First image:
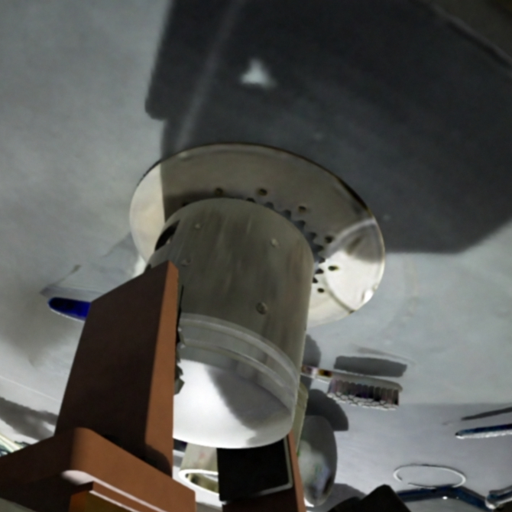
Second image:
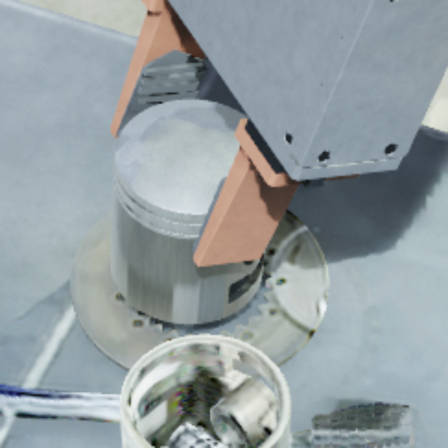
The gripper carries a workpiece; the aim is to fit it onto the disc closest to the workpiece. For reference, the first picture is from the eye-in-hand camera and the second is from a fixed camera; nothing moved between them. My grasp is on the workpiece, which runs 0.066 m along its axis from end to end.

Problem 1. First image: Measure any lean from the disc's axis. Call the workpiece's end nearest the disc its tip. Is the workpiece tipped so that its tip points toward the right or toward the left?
Its tip points toward the left.

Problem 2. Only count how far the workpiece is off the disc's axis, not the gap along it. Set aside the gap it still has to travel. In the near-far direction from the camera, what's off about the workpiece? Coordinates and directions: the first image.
It's too near the camera.

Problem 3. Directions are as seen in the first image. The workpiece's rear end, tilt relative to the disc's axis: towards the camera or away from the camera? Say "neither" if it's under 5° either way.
neither

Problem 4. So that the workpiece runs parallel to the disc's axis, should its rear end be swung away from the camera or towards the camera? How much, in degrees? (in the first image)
away, 3°

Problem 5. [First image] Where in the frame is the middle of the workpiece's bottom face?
(235, 260)

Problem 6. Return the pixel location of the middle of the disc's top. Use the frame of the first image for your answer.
(251, 254)

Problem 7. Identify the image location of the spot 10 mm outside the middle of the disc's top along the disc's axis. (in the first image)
(245, 273)

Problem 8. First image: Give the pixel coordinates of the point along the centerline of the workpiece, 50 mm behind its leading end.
(202, 379)

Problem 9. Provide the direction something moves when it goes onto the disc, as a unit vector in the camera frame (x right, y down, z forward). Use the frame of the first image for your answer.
[0.24, -0.86, 0.45]

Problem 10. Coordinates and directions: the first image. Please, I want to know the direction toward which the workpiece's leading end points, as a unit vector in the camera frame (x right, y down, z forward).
[0.19, -0.85, 0.49]

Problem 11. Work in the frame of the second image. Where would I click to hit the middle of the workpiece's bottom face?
(186, 266)

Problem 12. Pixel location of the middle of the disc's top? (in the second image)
(199, 281)

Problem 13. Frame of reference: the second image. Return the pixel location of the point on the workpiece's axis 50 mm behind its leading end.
(192, 174)

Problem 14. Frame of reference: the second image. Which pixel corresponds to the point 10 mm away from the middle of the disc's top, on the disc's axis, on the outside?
(199, 264)

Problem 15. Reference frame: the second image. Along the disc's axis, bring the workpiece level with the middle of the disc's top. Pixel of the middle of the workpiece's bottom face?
(186, 276)

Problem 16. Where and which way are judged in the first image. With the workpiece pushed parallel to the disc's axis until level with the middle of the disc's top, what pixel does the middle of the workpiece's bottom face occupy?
(239, 248)

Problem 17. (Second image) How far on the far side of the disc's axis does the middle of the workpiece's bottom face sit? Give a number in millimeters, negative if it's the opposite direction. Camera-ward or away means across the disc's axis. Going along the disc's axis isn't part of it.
2.3

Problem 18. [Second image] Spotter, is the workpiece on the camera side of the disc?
No

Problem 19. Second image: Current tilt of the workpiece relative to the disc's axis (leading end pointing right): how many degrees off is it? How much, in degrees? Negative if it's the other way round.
-3

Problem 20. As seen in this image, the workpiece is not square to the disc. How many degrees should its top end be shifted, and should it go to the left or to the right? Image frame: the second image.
3 degrees, to the left
